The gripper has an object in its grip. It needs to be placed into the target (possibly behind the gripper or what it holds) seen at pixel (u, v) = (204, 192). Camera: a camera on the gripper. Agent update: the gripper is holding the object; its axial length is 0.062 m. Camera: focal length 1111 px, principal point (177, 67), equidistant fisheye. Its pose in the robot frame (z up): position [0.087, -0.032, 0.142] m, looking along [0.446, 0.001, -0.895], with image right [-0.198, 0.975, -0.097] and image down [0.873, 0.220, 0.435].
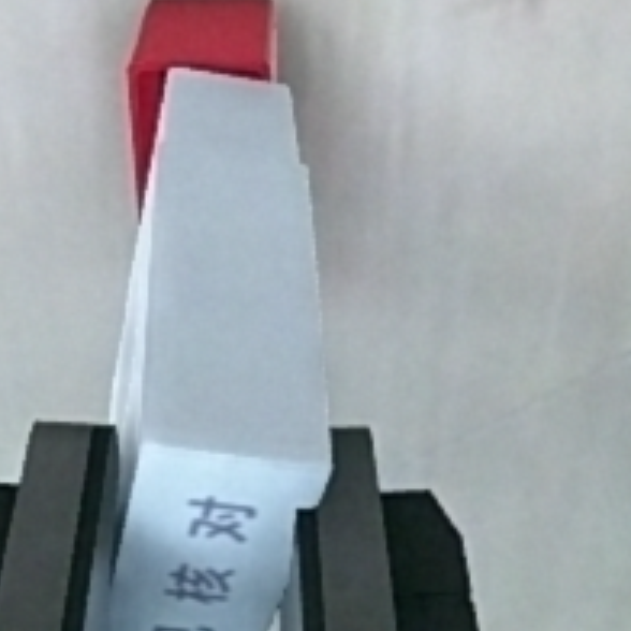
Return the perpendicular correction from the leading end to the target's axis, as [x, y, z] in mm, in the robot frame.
[0.1, -0.2, 0.0]
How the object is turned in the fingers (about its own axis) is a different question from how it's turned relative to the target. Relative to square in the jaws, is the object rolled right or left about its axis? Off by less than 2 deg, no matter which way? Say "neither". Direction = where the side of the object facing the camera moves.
right
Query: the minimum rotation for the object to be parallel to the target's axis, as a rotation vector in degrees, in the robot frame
[4, 1, 0]
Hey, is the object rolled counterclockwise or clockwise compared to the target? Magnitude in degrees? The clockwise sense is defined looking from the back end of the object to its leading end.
clockwise, 12.4 deg
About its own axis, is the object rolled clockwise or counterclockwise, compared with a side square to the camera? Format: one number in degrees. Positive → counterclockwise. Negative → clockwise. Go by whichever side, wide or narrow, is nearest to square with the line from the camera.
-9.4
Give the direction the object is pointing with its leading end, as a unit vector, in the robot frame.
[0.02, -0.06, -1.00]
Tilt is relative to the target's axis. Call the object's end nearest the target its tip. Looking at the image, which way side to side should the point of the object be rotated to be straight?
Right
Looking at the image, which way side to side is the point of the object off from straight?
Left
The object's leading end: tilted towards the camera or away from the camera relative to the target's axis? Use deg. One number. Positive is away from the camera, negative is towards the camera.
0.6
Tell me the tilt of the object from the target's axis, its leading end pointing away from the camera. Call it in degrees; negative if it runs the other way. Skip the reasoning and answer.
0.6
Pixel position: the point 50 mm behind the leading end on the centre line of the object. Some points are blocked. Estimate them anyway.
(199, 487)
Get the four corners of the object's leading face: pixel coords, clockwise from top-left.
(169, 65), (291, 85), (236, 308), (127, 292)
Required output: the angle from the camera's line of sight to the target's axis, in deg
32.5 deg
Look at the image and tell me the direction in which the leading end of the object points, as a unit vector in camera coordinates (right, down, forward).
[0.03, -0.43, 0.90]
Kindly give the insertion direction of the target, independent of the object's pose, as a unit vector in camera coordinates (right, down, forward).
[0.10, -0.43, 0.90]
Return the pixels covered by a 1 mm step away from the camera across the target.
6.6
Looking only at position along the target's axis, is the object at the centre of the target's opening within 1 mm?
yes
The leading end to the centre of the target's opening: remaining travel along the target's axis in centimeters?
0.09 cm
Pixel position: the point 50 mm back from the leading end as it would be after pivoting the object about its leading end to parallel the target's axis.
(163, 487)
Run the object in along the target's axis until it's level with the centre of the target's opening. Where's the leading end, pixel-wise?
(205, 191)
